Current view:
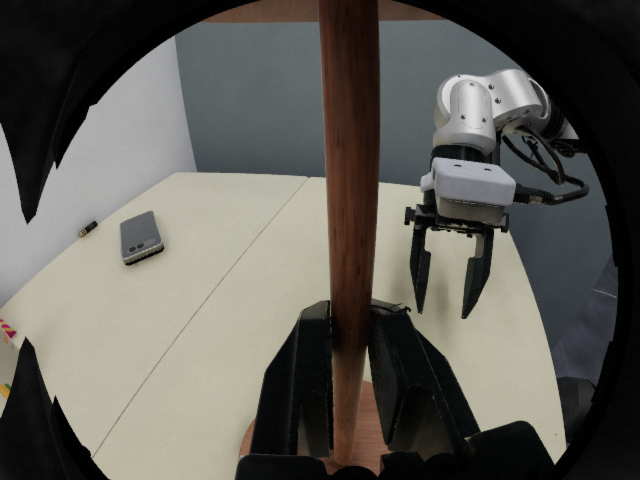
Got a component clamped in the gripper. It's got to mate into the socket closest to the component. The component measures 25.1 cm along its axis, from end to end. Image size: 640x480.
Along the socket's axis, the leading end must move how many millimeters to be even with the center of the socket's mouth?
Unclear from nearly end-on: about 0 to 22 mm. A side view would help.
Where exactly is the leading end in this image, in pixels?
(343,457)
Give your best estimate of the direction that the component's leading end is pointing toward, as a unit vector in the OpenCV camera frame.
[0.05, 0.85, 0.52]
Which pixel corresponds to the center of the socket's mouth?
(338,460)
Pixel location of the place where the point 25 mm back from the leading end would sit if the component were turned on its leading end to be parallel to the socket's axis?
(343,449)
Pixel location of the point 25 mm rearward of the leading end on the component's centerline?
(343,447)
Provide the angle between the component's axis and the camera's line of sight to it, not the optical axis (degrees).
16
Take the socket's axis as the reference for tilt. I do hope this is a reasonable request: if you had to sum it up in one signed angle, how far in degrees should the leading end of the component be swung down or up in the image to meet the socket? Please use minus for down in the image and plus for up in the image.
+3°
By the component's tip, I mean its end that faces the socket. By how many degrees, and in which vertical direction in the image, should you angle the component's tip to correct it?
3° up
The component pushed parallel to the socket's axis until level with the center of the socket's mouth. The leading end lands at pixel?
(343,458)
